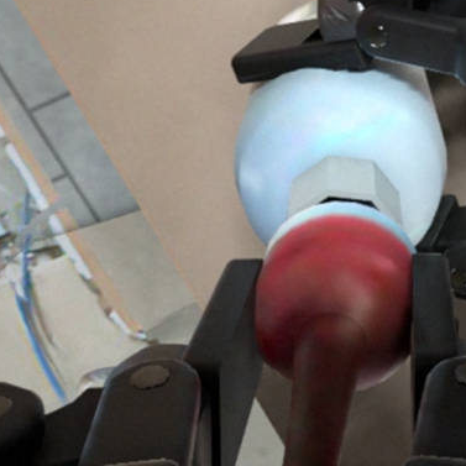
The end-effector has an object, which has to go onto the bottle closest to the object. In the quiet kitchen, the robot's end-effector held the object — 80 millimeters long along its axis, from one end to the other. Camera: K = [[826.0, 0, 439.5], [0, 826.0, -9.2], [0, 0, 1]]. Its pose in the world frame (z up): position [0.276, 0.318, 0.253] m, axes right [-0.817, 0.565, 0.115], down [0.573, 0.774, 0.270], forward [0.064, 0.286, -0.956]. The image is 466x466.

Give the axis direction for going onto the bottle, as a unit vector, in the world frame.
[0.00, 0.00, -1.00]
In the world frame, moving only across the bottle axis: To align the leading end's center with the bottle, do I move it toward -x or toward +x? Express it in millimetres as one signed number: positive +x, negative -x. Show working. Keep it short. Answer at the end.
Move to the right ≈ 0.0 mm, along [-0.80, 0.59, 0.00]
Move further from the camera ≈ -2.1 mm, along [0.59, 0.80, 0.00]
x: 0.0 × -0.8 + -2.1 × 0.59 = -1.2 mm
So: -1.2
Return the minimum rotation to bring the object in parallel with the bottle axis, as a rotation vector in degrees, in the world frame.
[-6, -1, 0]
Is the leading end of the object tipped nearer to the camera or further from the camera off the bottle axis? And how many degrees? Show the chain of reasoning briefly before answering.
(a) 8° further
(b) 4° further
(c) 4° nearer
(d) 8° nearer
Leading end at (341, 272)
30 mm back along its center line: (327, 368)
If it were straight, that would be at (342, 380)
The difference has a component of 11.9 px nearer to the camera
At about 5.12 px/mm, that's 11.9 / 5.12 = 2.3 mm
Its tail end leans asin(2.3 / 30) = 4° that way, so its leading end points further from the camera
So: b
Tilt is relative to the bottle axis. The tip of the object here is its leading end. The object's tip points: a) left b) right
b
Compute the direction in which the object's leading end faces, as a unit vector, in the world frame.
[-0.02, 0.11, -0.99]
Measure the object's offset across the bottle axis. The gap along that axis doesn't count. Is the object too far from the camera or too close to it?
Too far from the camera, by 2.1 mm.
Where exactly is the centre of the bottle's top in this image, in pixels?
(341, 244)
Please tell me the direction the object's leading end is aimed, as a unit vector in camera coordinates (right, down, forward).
[-0.04, -0.19, 0.98]
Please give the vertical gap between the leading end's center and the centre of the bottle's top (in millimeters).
6.4 mm
